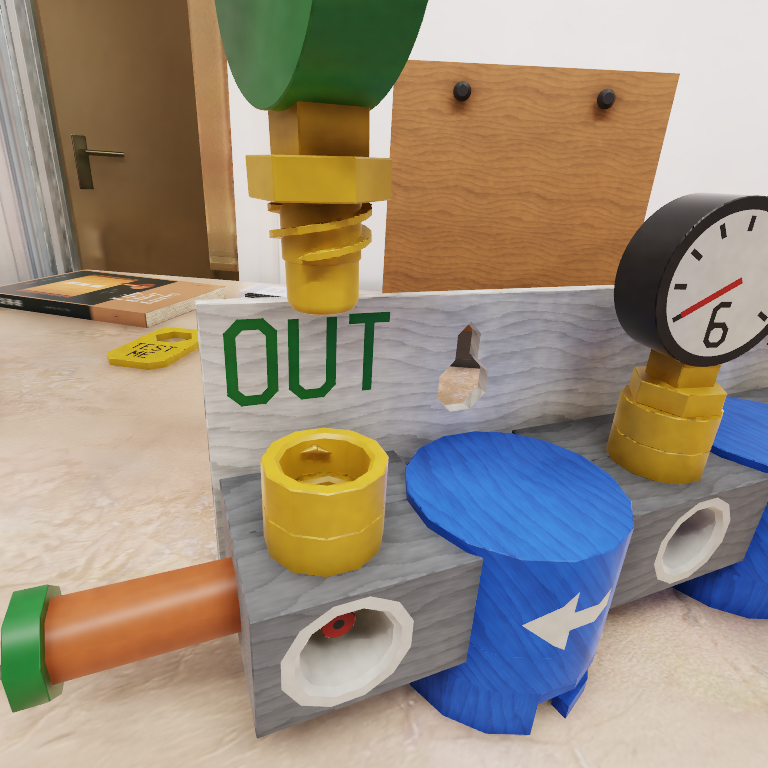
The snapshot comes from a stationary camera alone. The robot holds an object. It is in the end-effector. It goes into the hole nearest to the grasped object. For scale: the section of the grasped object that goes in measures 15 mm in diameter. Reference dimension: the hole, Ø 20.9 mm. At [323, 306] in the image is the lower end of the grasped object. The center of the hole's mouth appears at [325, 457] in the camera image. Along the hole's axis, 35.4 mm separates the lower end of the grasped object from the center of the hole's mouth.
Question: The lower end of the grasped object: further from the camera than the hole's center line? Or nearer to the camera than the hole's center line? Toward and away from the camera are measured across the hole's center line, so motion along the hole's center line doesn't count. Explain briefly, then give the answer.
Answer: Lower end at [323, 306], hole at [325, 457]
Gap along the axis ≈ 35.4 mm
Pushed straight in, it lands at [322, 452]
Its miss has a component of 4.6 px further from the camera
Scale that way ≈ 2.18 px/mm
Offset = 4.6 / 2.18 = 2.1 mm
Answer: further
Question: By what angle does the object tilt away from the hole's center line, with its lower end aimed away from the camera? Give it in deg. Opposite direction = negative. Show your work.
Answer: If it were straight, the object would be seen about 76° from end-on
It's seen about 75° from end-on
Its back end leans 76 - 75 = 1° nearer to the camera, so its lower end points further from the camera
Answer: 1
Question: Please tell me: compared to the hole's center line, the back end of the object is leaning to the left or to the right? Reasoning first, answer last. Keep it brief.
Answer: Lower end at [323, 306]
50 mm back along its center line: [315, 21]
If it were straight, that would be at [326, 23]
The difference has a component of 10.8 px to the left
At about 5.89 px/mm, that's 10.8 / 5.89 = 1.8 mm
Its back end leans asin(1.8 / 50) = 2° that way, so its lower end points to the right
Answer: left
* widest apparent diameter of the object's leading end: 69 px
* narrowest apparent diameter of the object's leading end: 18 px
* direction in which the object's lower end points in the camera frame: [-0.02, 0.91, 0.41]
